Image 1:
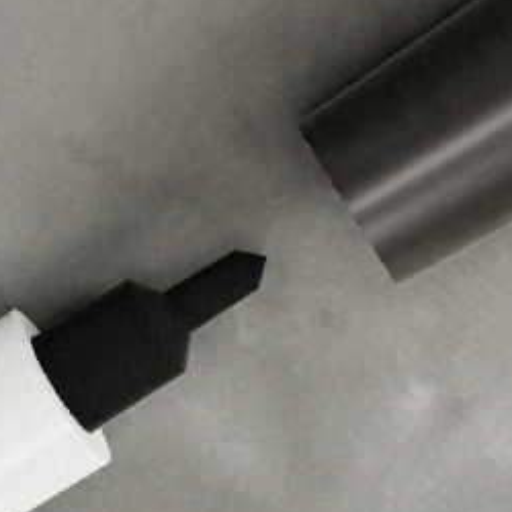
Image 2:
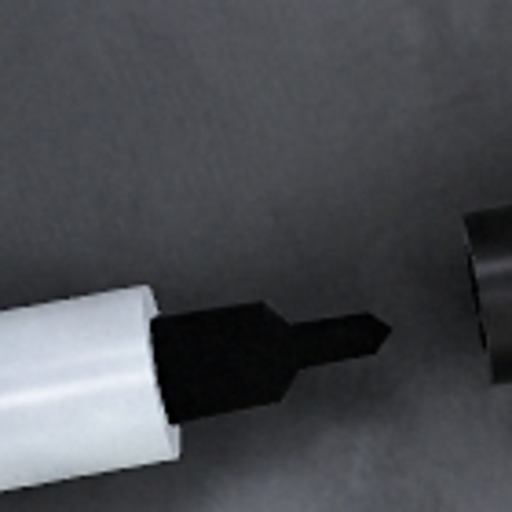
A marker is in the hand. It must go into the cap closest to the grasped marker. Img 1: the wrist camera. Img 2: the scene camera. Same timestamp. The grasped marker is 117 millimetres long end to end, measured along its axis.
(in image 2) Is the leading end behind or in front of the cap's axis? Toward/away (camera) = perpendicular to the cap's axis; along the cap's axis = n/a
behind
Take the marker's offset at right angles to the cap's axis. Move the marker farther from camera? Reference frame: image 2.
No
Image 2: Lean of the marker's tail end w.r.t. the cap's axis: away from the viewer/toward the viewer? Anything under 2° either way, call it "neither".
neither
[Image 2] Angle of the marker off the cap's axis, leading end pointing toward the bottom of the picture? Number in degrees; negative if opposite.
-0.1
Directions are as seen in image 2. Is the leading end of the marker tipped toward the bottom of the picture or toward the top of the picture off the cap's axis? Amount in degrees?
up, 0.1°
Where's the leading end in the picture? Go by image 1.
(267, 256)
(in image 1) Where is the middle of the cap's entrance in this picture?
(346, 206)
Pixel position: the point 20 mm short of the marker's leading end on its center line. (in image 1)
(71, 379)
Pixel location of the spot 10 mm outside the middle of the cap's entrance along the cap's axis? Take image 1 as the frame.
(243, 269)
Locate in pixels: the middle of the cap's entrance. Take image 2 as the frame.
(476, 300)
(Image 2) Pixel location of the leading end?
(393, 328)
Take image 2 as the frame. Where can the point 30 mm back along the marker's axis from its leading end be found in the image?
(60, 390)
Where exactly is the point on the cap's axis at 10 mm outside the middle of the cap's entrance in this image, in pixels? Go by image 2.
(367, 319)
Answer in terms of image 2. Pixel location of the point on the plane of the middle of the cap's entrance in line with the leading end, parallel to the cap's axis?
(478, 313)
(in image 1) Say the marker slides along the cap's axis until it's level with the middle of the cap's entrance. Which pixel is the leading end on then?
(347, 207)
